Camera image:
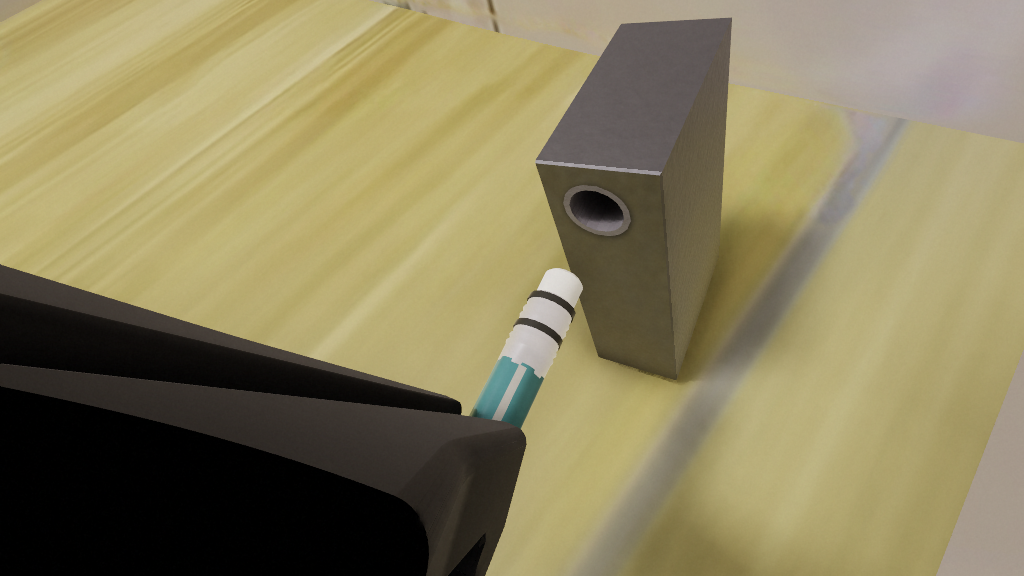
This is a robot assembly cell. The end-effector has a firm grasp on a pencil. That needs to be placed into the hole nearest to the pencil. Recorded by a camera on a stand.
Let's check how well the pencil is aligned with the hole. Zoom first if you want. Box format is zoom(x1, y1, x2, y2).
zoom(320, 150, 700, 530)
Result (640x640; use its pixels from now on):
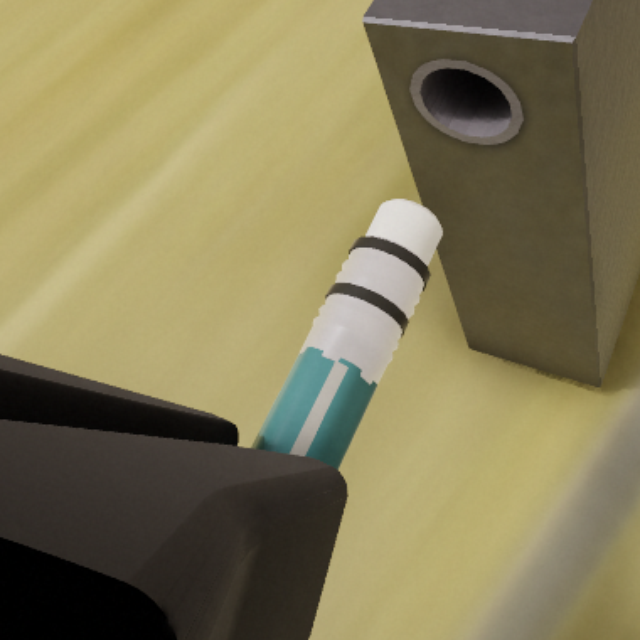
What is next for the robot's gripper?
Swing the pencil's rear end 3° toward the camera, pivoting on its leading end. Then guide it straight in.
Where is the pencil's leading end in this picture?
(413, 215)
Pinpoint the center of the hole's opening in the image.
(465, 104)
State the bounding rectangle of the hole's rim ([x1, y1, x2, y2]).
[420, 67, 511, 137]
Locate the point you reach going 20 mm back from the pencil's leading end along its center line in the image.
(323, 398)
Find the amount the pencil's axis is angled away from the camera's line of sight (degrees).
63°
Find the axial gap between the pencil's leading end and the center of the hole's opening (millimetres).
14.9 mm
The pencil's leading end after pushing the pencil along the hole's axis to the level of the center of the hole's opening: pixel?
(469, 106)
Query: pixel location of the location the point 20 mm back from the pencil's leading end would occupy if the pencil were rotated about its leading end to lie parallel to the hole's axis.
(322, 395)
